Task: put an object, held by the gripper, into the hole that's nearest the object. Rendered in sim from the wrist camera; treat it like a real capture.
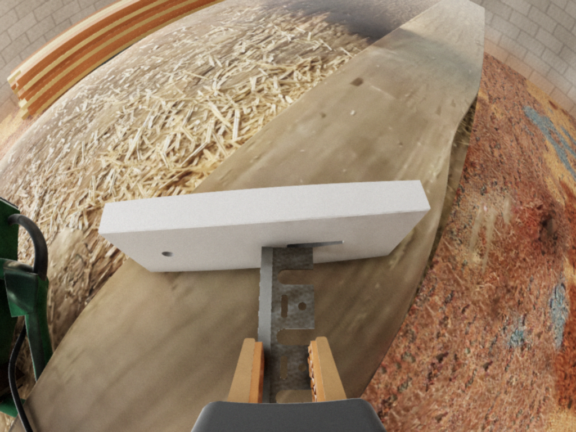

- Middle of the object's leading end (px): (286, 247)
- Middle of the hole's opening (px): (315, 245)
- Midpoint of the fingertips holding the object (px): (285, 351)
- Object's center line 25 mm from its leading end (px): (286, 299)
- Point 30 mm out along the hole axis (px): (323, 303)
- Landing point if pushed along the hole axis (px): (286, 243)
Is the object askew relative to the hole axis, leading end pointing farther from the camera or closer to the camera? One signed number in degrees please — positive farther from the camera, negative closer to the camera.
1
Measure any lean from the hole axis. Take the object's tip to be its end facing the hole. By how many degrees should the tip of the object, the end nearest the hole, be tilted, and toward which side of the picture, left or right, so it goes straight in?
5° to the left
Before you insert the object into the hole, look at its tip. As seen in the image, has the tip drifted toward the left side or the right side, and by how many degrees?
The right side, 5 degrees
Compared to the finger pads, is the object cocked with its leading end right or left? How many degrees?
2° right
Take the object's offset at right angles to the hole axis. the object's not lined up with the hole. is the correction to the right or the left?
to the right
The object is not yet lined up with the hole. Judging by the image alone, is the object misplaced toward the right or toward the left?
Toward the left
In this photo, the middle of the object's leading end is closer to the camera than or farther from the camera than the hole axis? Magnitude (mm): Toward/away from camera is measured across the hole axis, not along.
7.0 mm closer
